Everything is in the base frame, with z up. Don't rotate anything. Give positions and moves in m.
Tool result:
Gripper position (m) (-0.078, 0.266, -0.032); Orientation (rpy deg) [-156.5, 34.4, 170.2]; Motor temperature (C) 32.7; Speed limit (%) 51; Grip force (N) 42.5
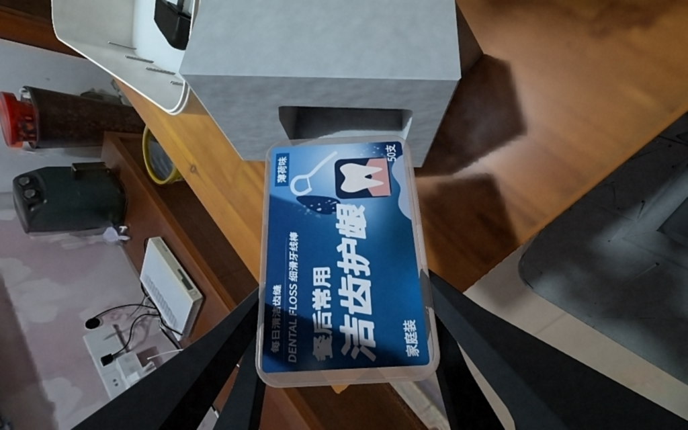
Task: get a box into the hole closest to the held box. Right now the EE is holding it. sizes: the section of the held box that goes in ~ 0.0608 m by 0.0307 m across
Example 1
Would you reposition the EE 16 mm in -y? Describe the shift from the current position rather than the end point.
(0.000, -0.016, 0.000)
